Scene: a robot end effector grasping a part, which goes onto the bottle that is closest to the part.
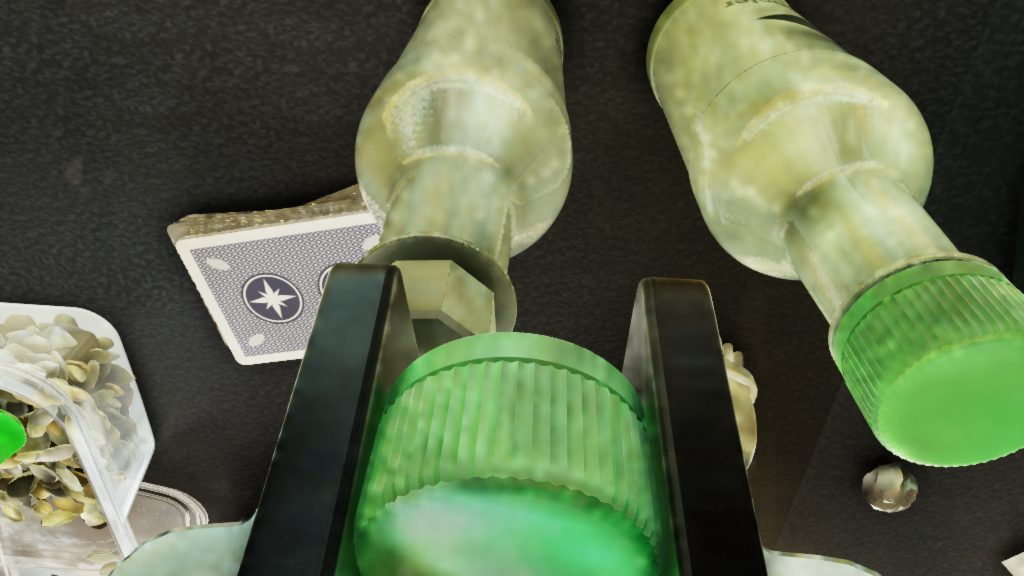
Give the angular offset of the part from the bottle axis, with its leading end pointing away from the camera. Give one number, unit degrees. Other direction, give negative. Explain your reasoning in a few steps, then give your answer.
Leading end at (514, 430)
10 mm back along its center line: (508, 516)
If it were straight, that would be at (510, 514)
The difference has a component of 2.6 px farther from the camera
At about 7.22 px/mm, that's 2.6 / 7.22 = 0.4 mm
Its rear end leans asin(0.4 / 10) = 2° that way, so its leading end points closer to the camera
So: -2

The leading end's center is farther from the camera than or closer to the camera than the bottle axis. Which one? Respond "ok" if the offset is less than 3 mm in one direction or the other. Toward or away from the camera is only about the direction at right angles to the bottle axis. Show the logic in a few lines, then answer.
Leading end at (514, 430), bottle at (418, 367)
Gap along the axis ≈ 22.5 mm
Pushed straight on, it lands at (520, 299)
Its miss has a component of 81.5 px closer to the camera
Scale that way ≈ 5.88 px/mm
Offset = 81.5 / 5.88 = 13.9 mm
So: Closer
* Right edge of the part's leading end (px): (641, 448)
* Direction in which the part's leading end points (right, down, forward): [0.05, -0.60, 0.80]
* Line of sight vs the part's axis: 49 deg
